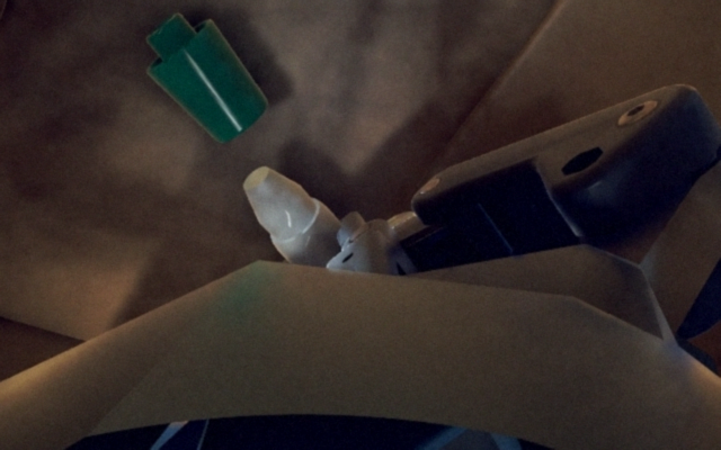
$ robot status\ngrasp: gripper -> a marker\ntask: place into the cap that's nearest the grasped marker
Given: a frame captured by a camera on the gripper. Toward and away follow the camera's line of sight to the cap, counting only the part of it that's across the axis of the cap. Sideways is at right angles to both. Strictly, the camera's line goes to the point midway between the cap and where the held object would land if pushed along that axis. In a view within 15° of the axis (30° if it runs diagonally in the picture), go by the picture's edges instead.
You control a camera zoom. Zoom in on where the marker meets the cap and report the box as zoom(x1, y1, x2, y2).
zoom(120, 70, 350, 300)
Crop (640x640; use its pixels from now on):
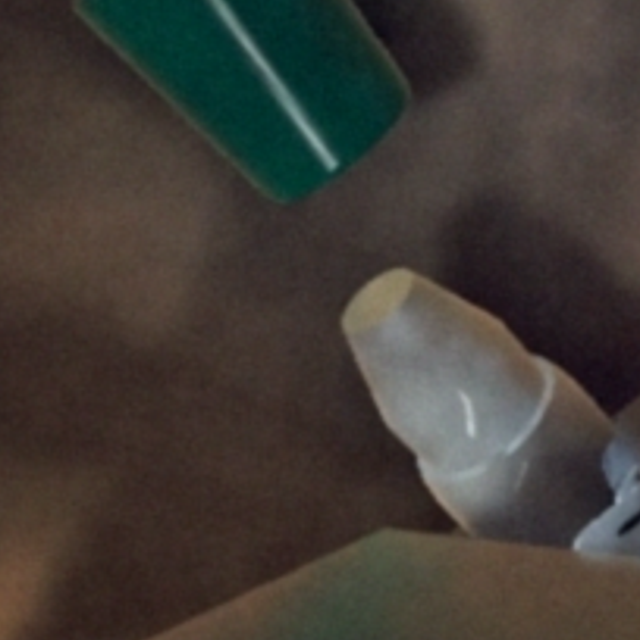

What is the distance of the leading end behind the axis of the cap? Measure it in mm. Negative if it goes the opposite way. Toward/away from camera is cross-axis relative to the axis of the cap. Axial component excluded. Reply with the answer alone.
-5

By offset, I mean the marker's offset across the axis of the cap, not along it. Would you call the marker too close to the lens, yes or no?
Yes

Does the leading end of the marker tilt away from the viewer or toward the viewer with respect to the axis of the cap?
toward
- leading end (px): [376, 300]
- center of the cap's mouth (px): [340, 143]
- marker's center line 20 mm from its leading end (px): [505, 438]
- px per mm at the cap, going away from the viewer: 2.9
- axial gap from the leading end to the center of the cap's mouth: 12 mm
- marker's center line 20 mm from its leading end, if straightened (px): [509, 448]
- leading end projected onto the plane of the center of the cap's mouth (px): [291, 205]
